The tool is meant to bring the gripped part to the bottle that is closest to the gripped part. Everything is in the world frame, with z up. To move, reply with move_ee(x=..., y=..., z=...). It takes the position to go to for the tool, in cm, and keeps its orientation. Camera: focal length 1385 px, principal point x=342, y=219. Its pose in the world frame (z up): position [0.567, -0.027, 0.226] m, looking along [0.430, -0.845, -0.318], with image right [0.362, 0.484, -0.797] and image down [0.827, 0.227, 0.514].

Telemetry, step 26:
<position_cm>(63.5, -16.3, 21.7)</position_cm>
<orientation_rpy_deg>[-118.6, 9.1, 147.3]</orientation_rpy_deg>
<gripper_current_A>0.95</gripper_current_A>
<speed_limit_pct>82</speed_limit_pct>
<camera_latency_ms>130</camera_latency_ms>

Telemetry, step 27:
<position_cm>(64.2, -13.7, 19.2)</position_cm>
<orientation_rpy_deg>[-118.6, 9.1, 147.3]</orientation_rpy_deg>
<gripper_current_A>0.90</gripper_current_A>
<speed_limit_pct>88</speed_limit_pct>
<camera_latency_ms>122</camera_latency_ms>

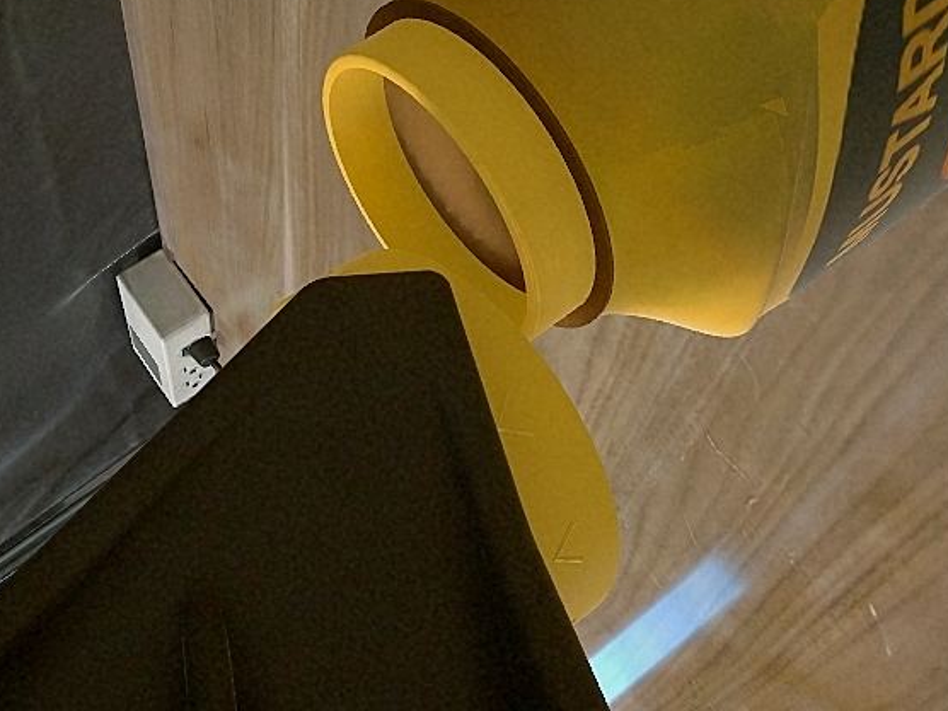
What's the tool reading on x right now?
64.2 cm

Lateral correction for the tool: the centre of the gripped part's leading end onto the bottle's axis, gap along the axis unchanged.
move_ee(x=62.6, y=-15.2, z=19.2)

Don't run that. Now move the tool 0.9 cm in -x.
move_ee(x=63.3, y=-13.7, z=19.2)
